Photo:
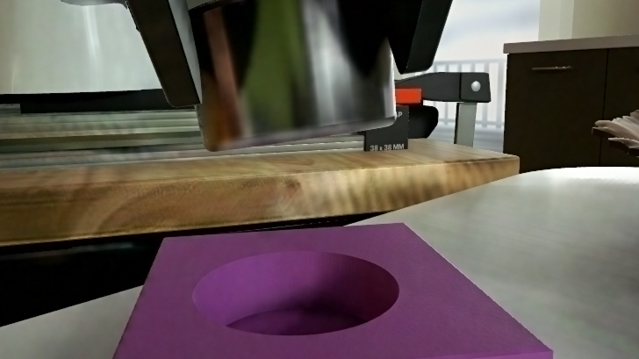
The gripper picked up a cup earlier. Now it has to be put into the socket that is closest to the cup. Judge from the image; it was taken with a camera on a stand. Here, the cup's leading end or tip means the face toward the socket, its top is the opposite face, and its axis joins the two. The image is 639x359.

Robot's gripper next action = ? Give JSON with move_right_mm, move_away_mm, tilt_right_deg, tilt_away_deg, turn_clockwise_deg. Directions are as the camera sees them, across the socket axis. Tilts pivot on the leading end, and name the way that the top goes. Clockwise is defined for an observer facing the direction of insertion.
{"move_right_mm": -2.3, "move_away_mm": -4.0, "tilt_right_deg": 7, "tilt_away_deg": -6, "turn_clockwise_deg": 0}
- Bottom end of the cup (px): [300, 139]
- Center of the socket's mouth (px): [296, 285]
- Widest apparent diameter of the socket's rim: 206 px
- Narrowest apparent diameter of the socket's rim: 84 px
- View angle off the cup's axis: 89 degrees
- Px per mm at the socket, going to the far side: 1.5
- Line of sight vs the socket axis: 67 degrees
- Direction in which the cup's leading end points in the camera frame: [0.14, 0.99, 0.07]

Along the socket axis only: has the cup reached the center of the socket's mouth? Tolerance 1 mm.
No
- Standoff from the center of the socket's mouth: 37.3 mm
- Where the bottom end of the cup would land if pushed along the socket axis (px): [304, 278]
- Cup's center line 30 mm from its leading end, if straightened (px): [297, 16]
